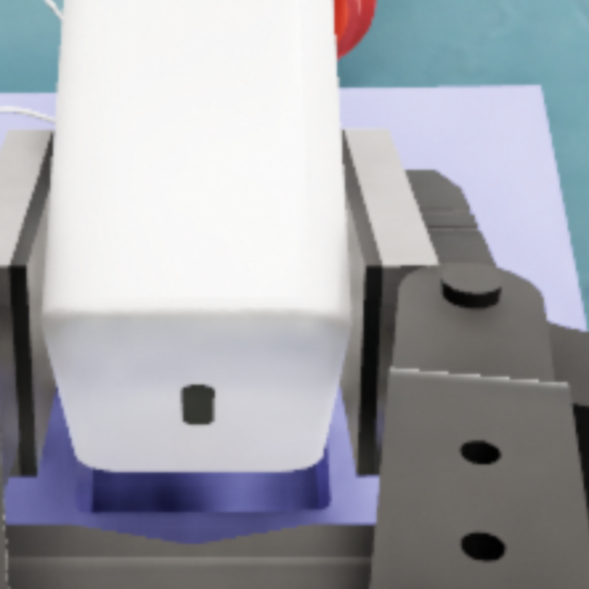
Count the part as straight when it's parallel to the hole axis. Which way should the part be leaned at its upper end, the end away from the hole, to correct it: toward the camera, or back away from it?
Back away from it
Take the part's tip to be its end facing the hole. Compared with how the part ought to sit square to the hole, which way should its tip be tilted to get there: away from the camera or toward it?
Toward it
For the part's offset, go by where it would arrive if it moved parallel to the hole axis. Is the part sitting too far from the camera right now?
Yes
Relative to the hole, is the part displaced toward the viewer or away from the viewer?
Away from the viewer
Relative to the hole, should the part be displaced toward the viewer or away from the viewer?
Toward the viewer
